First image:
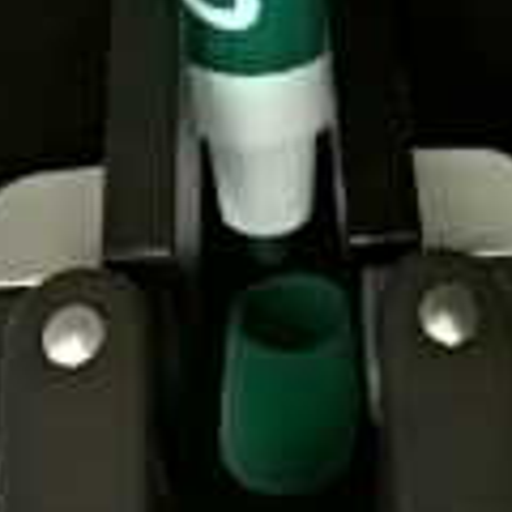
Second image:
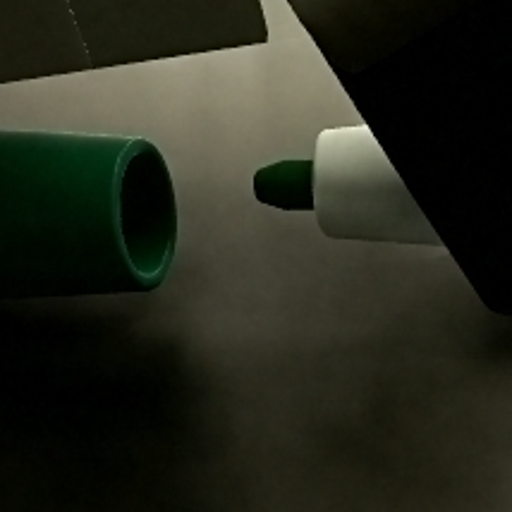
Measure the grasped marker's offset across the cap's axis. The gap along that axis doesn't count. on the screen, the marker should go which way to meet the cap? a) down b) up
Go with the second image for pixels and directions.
a
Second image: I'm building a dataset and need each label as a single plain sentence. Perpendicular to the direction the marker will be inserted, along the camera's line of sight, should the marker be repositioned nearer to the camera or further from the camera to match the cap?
It should be repositioned nearer to the camera.
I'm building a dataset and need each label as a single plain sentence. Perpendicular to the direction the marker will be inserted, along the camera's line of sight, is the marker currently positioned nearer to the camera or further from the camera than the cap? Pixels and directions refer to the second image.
It is positioned further from the camera.
